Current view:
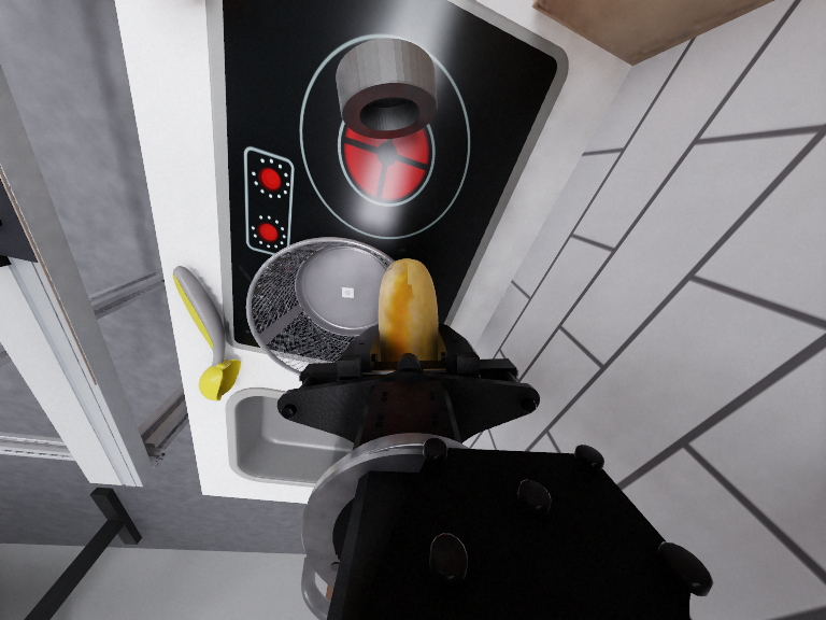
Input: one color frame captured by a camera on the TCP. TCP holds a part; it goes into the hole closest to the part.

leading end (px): [406, 258]
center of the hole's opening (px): [390, 116]
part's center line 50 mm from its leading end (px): [409, 340]
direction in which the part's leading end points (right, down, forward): [-0.03, -0.98, -0.21]
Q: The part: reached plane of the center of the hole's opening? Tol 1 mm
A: no
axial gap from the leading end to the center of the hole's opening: 68.4 mm
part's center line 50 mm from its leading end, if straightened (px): [415, 339]
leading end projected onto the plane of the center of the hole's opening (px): [391, 124]
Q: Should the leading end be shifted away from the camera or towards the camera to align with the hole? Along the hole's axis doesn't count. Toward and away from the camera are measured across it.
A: towards
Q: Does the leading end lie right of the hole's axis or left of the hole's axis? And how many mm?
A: right, 0.2 mm
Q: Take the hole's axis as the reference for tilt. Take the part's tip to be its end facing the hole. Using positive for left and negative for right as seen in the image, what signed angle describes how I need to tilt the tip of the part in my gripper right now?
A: 5°
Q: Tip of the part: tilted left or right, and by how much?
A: Right by 5°
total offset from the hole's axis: 7.9 mm
